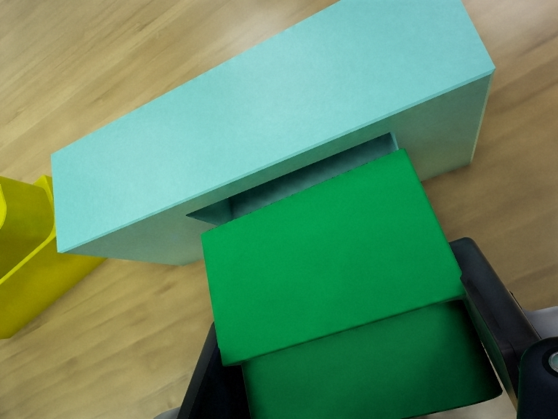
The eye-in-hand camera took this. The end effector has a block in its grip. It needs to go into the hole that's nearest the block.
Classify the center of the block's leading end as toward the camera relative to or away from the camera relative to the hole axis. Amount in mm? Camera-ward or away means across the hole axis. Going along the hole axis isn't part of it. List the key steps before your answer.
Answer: Leading end at [311, 211], hole at [298, 191]
Gap along the axis ≈ 7.6 mm
Pushed straight in, it lands at [305, 189]
Its miss has a component of 0.1 px toward the camera
Scale that way ≈ 1.06 px/mm
Offset = 0.1 / 1.06 = 0.1 mm
=> Toward, 0.1 mm
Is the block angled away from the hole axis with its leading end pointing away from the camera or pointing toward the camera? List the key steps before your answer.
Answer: Leading end at [311, 211]
50 mm back along its center line: [363, 382]
If it were straight, that would be at [361, 380]
The difference has a component of 3.8 px toward the camera
At about 0.62 px/mm, that's 3.8 / 0.62 = 6.1 mm
Its back end leans asin(6.1 / 50) = 7° that way, so its leading end points away from the camera
=> Away
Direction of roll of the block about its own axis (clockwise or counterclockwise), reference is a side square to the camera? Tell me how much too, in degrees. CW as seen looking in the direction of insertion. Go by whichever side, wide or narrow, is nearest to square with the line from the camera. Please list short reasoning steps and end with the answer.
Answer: Across its leading end, its midline runs from [226, 245] to [411, 170]
Square to the camera, that would run from [216, 239] to [411, 181]
So it's rolled about 13° counterclockwise
=> Counterclockwise, 13 degrees
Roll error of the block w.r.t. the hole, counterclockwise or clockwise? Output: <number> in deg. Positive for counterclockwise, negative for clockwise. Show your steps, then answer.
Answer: Across its leading end, its midline runs from [226, 245] to [411, 170]
Matched to the hole, that would run from [226, 245] to [411, 170]
So it's rolled about 0°
=> 0
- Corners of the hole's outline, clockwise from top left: [184, 215], [393, 130], [404, 169], [236, 231]
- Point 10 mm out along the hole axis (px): [307, 220]
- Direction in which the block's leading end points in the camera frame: [-0.23, -0.88, 0.42]
